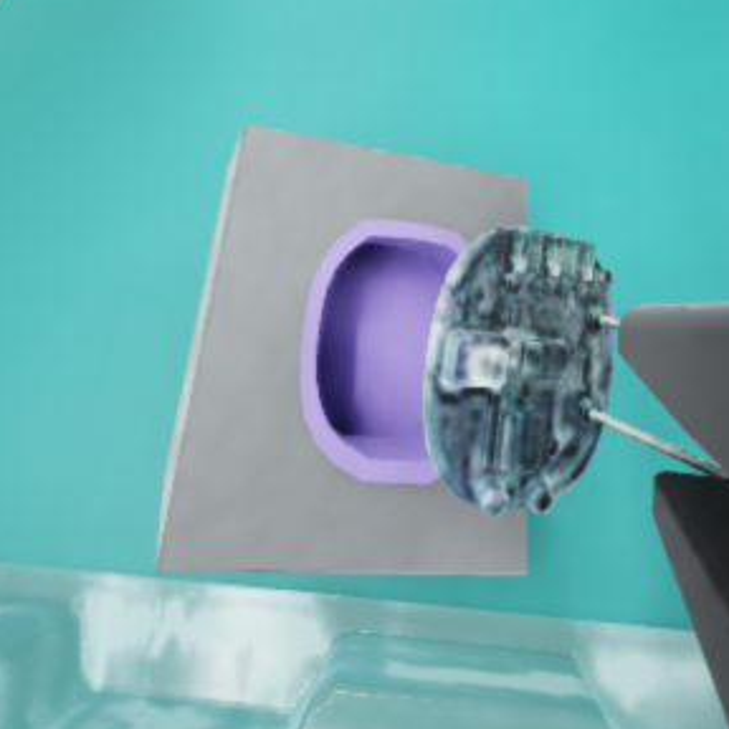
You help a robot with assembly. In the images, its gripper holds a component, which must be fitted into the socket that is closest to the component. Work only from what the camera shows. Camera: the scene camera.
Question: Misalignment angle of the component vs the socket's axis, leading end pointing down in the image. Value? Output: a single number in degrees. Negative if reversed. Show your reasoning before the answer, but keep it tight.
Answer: Leading end at [522, 358]
10 mm back along its center line: [611, 404]
If it were straight, that would be at [596, 373]
The difference has a component of 27.2 px down in the image
At about 14.63 px/mm, that's 27.2 / 14.63 = 1.9 mm
Its rear end leans asin(1.9 / 10) = 11° that way, so its leading end points up in the image
Final answer: -11
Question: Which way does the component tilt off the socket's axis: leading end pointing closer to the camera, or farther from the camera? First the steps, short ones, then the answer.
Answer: If it were straight, the component would be seen about 32° from end-on
It's seen about 43° from end-on
Its rear end leans 43 - 32 = 11° farther from the camera, so its leading end points closer to the camera
Final answer: Closer
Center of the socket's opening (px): [404, 340]
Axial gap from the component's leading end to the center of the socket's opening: 29.3 mm
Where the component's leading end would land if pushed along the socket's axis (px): [406, 333]
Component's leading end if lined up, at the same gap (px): [521, 368]
